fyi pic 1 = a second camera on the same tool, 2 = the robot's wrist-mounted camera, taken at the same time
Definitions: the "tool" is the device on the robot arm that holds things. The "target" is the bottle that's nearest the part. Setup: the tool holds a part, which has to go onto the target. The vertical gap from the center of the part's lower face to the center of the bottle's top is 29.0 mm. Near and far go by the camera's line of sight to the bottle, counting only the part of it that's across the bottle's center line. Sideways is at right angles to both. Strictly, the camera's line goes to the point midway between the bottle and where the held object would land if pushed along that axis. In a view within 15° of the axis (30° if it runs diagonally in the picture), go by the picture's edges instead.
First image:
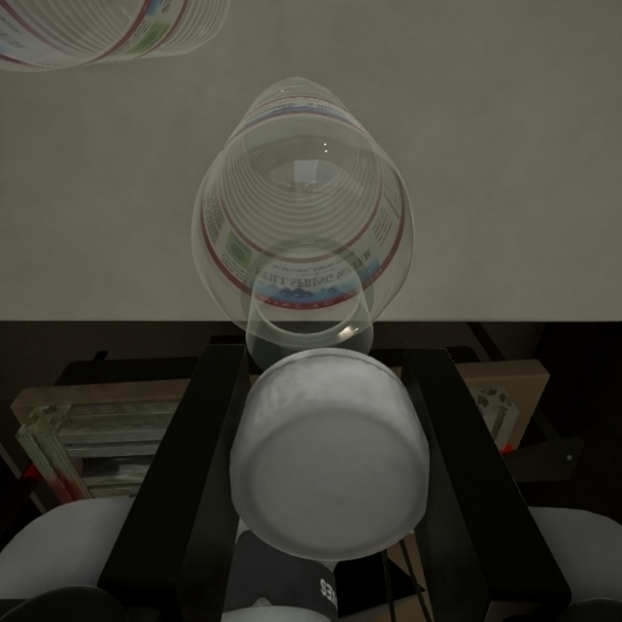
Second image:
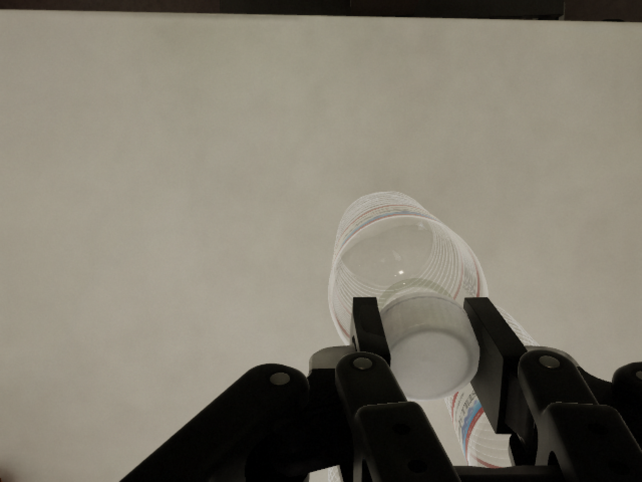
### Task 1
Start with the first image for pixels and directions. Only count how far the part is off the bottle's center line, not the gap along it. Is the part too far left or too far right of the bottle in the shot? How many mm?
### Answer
Right, 1.9 mm

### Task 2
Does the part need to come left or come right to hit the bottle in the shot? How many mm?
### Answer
Left, 1.9 mm

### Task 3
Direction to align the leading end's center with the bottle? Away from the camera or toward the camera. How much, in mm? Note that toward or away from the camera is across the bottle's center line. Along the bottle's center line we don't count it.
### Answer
toward, 6.0 mm

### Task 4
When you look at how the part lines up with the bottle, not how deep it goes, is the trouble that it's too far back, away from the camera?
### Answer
Yes

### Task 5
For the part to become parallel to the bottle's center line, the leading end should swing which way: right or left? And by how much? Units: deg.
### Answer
left, 2 deg

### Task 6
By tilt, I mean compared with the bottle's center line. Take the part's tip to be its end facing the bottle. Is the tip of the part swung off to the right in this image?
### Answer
Yes.

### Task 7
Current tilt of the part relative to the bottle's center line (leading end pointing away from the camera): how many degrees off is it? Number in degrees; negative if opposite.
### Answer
17

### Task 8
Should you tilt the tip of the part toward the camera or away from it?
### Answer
toward
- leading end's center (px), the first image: (327, 423)
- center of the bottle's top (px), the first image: (307, 300)
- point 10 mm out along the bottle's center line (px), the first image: (309, 328)
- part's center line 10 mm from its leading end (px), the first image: (328, 464)
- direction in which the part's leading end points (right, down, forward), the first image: [0.02, -0.31, 0.95]
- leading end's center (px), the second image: (420, 332)
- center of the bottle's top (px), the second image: (416, 321)
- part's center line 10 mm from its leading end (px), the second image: (426, 353)
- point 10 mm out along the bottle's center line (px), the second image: (419, 330)
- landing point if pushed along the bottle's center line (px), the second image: (409, 304)
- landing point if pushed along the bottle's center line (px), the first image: (318, 321)
